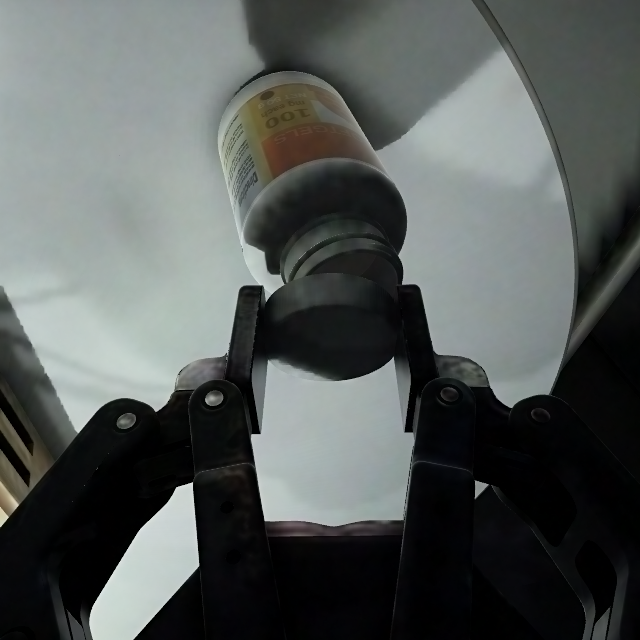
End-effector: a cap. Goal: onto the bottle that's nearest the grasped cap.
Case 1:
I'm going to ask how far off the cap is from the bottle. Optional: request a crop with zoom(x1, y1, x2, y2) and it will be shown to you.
zoom(200, 150, 510, 460)
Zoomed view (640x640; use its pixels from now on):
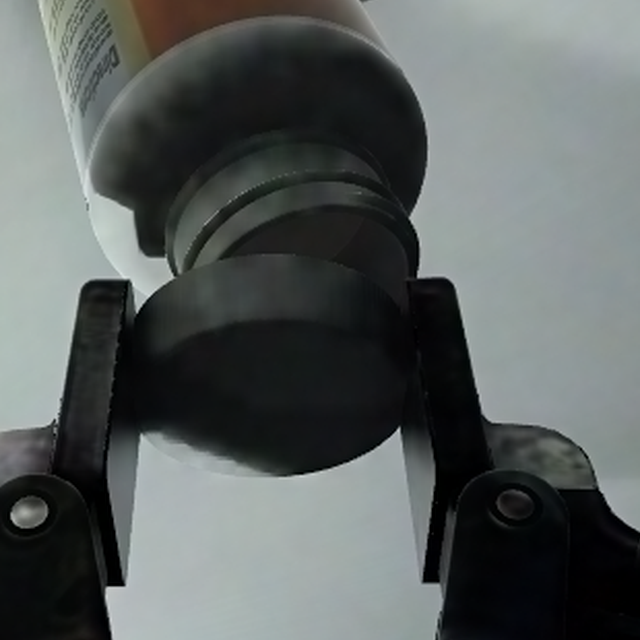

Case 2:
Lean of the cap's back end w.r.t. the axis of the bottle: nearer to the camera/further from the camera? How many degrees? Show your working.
Leading end at (267,344)
10 mm back along its center line: (269,401)
If it were straight, that would be at (285,394)
The difference has a component of 2.3 px further from the camera
At about 4.48 px/mm, that's 2.3 / 4.48 = 0.5 mm
Its back end leans asin(0.5 / 10) = 3° that way, so its leading end points nearer to the camera
So: 3° further

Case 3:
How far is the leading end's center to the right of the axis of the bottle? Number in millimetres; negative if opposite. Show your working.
Leading end at (267,344), bottle at (307,297)
Gap along the axis ≈ 5.6 mm
Pushed straight on, it lands at (258,318)
Its miss has a component of 54.0 px to the left
Scale that way ≈ 6.71 px/mm
Offset = 54.0 / 6.71 = 8.0 mm
So: -8.0
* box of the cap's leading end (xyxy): [128, 252, 405, 420]
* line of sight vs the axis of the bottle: 47°
